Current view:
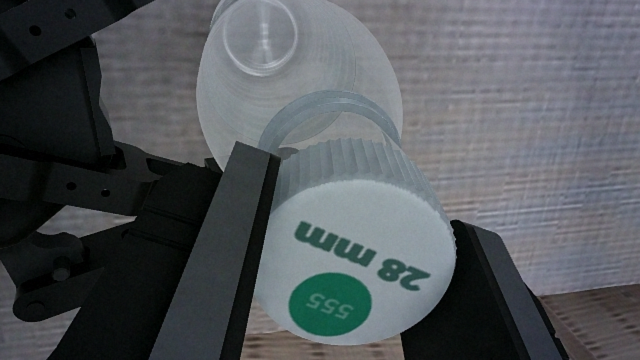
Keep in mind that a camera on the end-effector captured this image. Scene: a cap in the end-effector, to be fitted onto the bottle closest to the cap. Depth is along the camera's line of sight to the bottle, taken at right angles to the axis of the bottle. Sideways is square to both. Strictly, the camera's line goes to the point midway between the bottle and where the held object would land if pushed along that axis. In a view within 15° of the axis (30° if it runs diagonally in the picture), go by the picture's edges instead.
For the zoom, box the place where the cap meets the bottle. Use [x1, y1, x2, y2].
[210, 0, 540, 330]
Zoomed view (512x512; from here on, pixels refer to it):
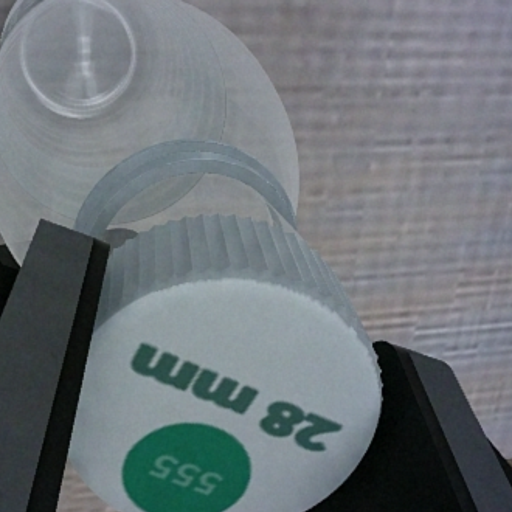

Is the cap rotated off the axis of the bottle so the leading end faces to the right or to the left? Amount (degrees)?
Right, 8.4 degrees

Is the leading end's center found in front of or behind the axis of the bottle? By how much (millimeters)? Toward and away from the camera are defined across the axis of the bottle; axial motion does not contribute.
0 mm
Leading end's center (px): [209, 345]
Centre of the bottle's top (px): [216, 312]
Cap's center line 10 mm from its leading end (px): [219, 400]
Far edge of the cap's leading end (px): [261, 444]
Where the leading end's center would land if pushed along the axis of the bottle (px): [198, 322]
